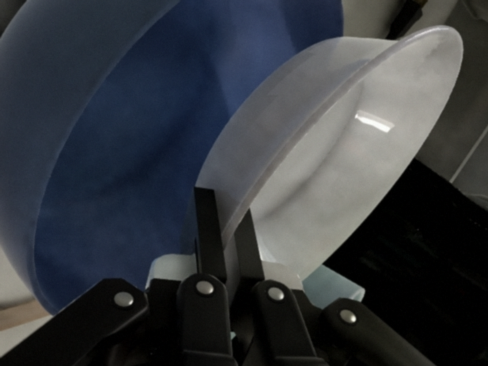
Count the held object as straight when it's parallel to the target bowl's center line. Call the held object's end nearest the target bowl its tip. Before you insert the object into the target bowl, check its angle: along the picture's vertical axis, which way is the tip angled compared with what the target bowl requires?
Up
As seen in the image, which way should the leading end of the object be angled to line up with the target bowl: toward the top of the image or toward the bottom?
bottom
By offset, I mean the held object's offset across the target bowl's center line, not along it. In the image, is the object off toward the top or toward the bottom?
Top
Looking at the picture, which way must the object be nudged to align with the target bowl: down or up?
Down
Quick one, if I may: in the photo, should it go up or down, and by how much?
Down, 21.4 mm
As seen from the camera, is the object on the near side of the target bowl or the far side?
far
